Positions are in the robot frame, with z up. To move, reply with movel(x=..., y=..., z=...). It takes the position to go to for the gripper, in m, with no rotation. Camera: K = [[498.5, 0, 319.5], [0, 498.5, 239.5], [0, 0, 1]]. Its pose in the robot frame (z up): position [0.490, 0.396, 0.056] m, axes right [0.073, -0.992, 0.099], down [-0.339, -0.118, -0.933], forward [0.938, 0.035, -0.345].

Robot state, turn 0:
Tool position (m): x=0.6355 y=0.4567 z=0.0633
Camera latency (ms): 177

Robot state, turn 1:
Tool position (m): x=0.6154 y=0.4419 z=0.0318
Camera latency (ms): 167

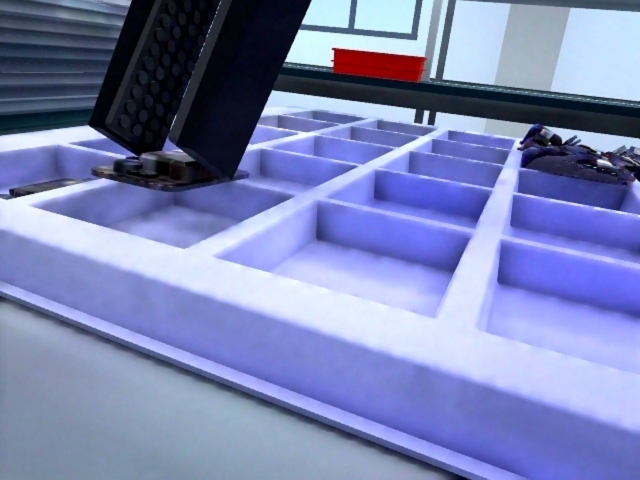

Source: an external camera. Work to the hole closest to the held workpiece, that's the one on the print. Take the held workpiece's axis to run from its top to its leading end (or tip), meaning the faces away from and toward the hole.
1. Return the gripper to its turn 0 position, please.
movel(x=0.6355, y=0.4567, z=0.0633)
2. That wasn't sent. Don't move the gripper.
movel(x=0.6154, y=0.4419, z=0.0318)
